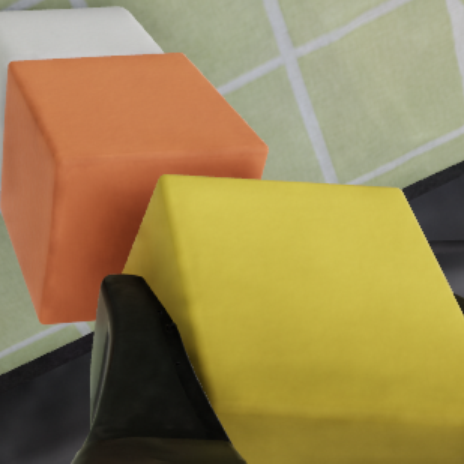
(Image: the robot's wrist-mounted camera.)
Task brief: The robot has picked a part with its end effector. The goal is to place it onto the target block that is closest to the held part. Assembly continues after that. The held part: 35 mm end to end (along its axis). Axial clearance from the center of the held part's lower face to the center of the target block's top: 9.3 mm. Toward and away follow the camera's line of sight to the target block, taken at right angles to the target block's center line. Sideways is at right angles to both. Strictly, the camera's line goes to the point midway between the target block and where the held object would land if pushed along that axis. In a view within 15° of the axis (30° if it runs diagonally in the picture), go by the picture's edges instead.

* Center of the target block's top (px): (150, 242)
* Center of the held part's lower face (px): (241, 248)
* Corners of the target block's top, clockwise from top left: (57, 160), (274, 146), (229, 312), (39, 329)
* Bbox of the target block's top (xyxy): [39, 146, 274, 329]
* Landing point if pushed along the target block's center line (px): (216, 213)
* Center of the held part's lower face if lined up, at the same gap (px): (171, 280)

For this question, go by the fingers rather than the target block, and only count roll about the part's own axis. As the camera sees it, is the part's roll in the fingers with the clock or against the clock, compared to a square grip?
with the clock

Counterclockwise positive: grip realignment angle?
+3°

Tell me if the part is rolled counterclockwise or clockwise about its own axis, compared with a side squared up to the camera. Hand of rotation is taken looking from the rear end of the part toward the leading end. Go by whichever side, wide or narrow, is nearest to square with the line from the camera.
Clockwise

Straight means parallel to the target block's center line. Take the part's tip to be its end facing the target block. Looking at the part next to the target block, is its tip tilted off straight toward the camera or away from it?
Its tip is tilted off toward the camera.

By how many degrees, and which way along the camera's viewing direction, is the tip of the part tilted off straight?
7° toward the camera

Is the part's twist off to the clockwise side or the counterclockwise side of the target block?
clockwise

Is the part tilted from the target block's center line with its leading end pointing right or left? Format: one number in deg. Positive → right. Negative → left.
15

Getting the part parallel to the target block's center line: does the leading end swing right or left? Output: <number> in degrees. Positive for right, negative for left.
-15
